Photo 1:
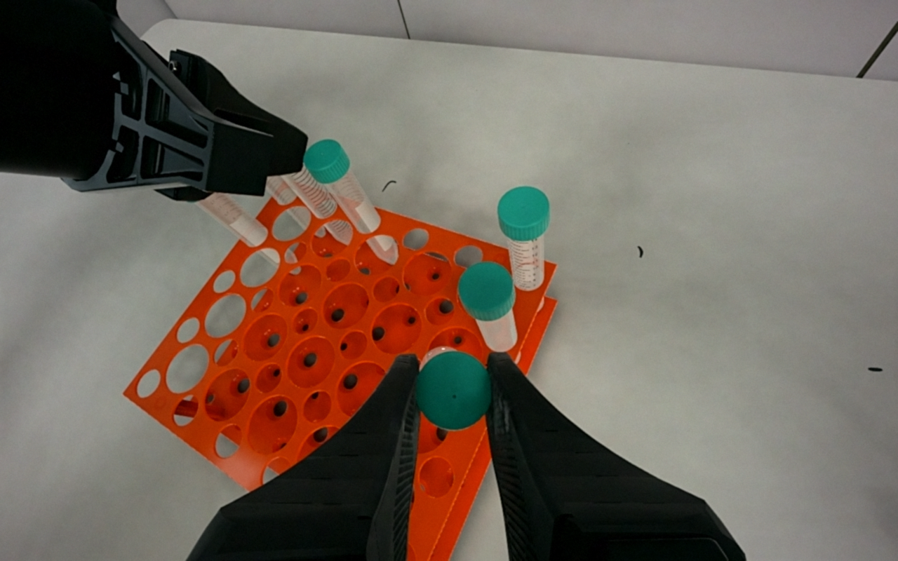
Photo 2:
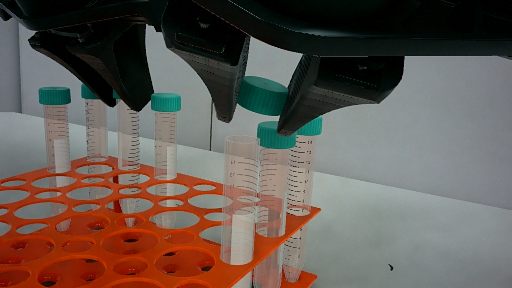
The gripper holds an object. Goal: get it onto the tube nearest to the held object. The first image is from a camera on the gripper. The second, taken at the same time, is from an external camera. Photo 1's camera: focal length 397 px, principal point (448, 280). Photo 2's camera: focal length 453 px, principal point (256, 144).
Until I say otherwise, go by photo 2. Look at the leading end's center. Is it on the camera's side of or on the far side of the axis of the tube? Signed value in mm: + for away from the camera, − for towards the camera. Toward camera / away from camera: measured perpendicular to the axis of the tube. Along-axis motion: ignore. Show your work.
Photo 2: leading end at (259, 106), tube at (242, 138)
Photo 1: leading end at (453, 392), tube at (442, 369)
Let g be the gap along the axis, d the offset away from photo 2's camera, and s the offset to the right in photo 2
s ≈ 7.0 mm
In photo 2 it looks 14.4 mm out along the axis: 0.97 g + 0.24 d = 14.4
In photo 1 it looks -2.2 mm across the axis (right is positive): 0.64 d + 0.77 s = -2.2
Solving: g = 17.8 mm, d = -11.9 mm
Answer: -11.9
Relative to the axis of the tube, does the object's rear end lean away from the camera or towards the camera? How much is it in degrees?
7° towards
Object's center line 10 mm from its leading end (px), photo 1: (453, 388)
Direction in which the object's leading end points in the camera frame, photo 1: [-0.01, 0.35, 0.94]
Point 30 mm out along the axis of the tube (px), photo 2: (245, 75)
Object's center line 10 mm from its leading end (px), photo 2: (265, 84)
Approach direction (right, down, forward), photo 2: [-0.05, 0.97, 0.25]
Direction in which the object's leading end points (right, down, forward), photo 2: [-0.26, 0.90, 0.36]
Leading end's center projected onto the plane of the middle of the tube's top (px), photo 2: (257, 145)
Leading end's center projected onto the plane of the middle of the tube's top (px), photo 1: (464, 402)
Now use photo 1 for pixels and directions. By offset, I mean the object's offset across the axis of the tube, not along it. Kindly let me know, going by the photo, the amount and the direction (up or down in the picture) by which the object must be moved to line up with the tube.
Up, 11.5 mm
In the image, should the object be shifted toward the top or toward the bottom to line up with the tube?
Toward the top
